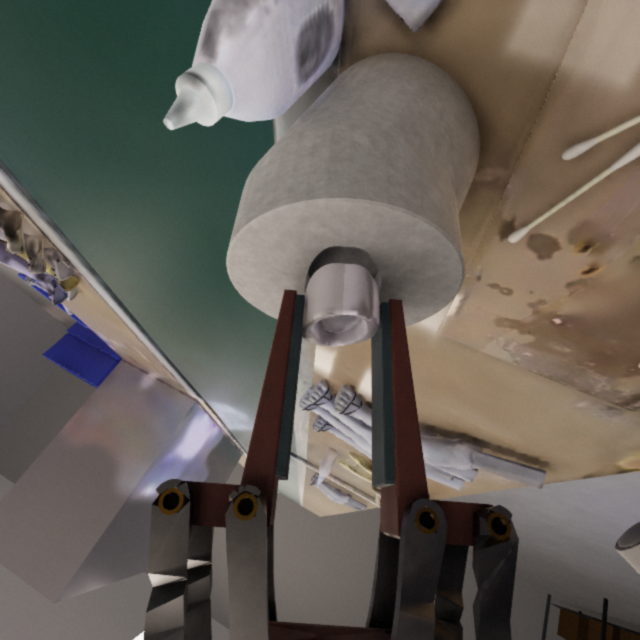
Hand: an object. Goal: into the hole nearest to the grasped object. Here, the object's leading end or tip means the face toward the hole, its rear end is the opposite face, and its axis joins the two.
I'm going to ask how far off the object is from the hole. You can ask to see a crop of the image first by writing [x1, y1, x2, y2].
[280, 210, 420, 350]
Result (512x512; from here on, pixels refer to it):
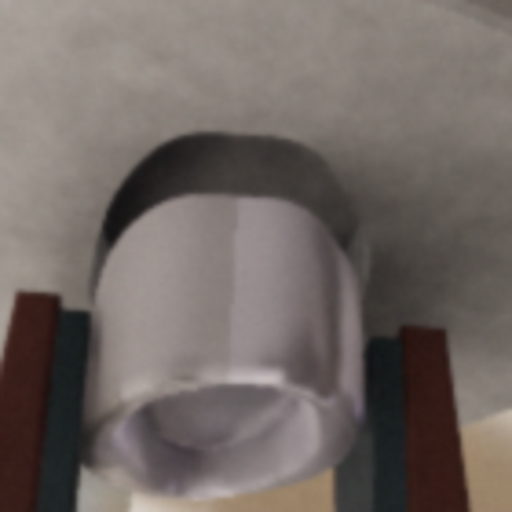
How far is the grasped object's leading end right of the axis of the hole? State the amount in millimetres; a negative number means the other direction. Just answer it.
-0.1
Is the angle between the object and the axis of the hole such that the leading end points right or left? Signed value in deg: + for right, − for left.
-1
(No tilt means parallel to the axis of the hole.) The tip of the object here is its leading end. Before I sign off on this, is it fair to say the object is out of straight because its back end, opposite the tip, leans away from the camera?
Yes
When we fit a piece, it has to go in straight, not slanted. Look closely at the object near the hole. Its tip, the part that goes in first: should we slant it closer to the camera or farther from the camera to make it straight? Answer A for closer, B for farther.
B
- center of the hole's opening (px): [226, 280]
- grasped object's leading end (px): [223, 309]
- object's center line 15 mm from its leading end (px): [216, 443]
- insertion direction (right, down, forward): [0.08, -0.89, 0.45]
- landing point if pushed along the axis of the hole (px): [225, 279]
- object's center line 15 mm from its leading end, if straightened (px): [214, 437]
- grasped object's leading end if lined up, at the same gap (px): [224, 310]
